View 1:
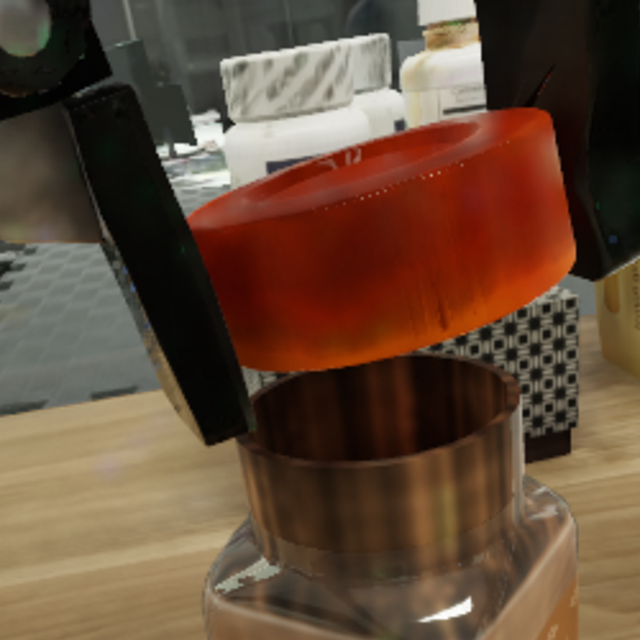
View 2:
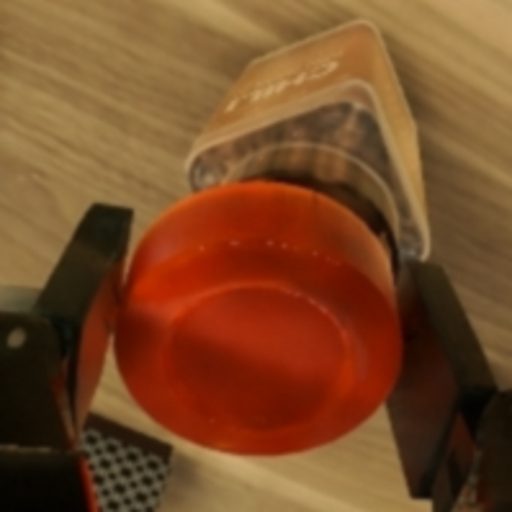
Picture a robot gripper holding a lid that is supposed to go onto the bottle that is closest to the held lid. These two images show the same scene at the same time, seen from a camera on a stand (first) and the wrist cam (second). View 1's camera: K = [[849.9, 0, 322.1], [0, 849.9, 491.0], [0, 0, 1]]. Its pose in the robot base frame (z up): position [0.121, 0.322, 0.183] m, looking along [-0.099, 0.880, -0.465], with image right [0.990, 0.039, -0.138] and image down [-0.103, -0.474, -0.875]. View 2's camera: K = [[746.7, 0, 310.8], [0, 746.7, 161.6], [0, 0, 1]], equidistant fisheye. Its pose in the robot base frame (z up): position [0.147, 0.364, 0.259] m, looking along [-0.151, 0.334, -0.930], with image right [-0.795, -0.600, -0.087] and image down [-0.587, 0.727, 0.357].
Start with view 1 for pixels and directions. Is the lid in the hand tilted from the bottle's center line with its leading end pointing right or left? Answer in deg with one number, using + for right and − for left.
8

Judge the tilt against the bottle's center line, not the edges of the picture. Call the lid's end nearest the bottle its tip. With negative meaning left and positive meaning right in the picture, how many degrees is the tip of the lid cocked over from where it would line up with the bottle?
8°

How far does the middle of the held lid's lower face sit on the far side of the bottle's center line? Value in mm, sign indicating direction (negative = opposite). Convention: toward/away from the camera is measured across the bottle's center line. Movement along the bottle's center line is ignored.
2.7

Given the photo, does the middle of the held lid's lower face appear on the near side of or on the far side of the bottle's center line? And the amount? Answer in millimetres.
Far side, 2.7 mm
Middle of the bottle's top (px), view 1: (373, 401)
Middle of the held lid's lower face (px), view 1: (392, 296)
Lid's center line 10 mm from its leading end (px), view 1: (372, 215)
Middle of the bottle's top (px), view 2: (295, 264)
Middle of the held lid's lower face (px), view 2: (259, 299)
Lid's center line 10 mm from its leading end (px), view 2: (258, 337)
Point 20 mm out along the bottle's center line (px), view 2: (282, 326)
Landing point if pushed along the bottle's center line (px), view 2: (270, 263)
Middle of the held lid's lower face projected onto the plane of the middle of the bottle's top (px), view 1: (402, 390)

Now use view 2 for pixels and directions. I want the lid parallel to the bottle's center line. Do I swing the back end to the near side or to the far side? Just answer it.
Near side

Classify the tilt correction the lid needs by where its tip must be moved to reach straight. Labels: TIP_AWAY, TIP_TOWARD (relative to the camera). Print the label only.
TIP_AWAY

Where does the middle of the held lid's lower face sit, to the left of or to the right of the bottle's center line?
Left
